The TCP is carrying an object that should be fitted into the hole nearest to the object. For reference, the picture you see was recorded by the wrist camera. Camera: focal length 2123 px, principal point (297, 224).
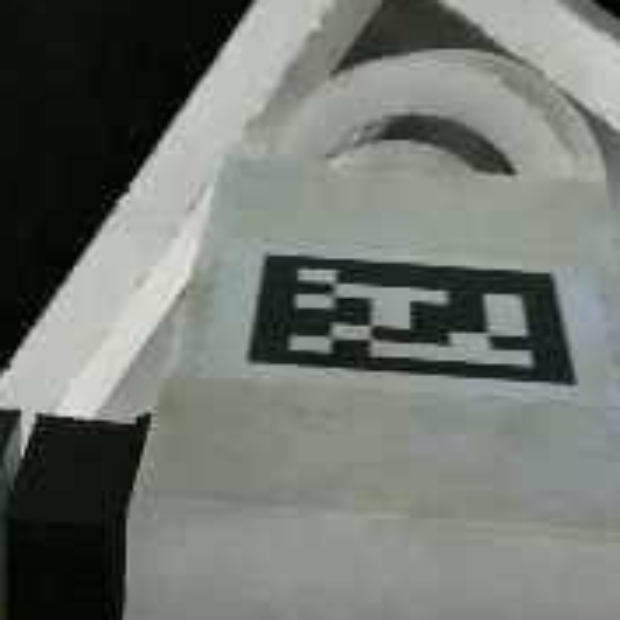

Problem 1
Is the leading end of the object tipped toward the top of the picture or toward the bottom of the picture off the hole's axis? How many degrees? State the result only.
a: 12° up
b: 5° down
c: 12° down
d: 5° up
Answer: a
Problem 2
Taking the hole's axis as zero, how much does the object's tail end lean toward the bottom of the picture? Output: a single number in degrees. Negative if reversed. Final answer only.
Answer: 12
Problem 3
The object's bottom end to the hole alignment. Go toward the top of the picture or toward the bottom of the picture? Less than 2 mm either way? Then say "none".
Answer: none
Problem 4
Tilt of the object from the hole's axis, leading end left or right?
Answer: Left
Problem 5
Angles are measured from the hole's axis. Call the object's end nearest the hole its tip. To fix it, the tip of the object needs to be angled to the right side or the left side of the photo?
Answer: It needs to be angled to the right side.
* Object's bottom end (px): (397, 241)
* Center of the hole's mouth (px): (423, 238)
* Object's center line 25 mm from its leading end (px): (398, 341)
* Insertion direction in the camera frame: [0.22, -0.11, 0.97]
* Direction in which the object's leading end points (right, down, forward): [0.04, -0.31, 0.95]
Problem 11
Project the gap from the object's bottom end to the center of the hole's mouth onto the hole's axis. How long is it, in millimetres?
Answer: Can't tell exactly from nearly end-on: probably 0 to 11 mm. A look from the side would settle it.
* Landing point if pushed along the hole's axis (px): (406, 236)
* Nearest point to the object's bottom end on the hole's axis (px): (415, 244)
